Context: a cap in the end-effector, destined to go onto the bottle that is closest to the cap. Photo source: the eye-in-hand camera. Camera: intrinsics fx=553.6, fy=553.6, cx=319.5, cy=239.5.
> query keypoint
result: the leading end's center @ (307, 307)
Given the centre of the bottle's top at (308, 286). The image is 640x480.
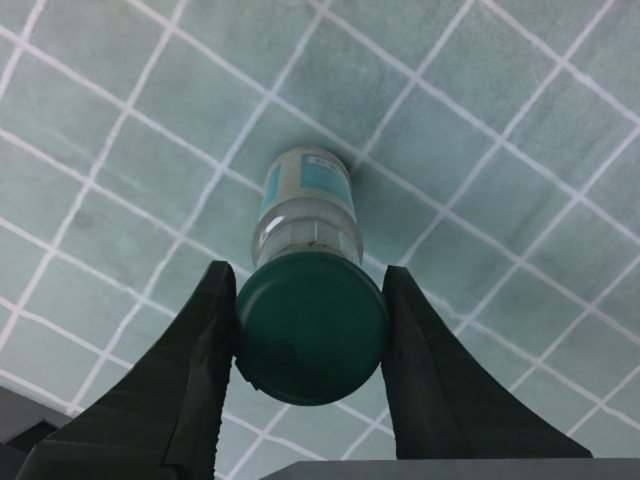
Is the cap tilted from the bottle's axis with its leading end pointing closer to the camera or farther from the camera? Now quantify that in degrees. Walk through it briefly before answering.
Leading end at (307, 307)
20 mm back along its center line: (307, 330)
If it were straight, that would be at (307, 350)
The difference has a component of 18.1 px closer to the camera
At about 3.66 px/mm, that's 18.1 / 3.66 = 4.9 mm
Its tail end leans asin(4.9 / 20) = 14° that way, so its leading end points farther from the camera
Answer: 14 degrees farther

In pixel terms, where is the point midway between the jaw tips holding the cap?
(309, 289)

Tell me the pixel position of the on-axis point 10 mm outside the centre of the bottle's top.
(308, 304)

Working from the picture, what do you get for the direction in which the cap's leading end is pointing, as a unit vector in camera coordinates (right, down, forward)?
[-0.02, -0.15, 0.99]

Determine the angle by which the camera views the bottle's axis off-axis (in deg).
28

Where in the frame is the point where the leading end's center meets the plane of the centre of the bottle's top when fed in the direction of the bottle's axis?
(307, 286)

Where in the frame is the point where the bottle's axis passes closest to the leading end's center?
(308, 307)
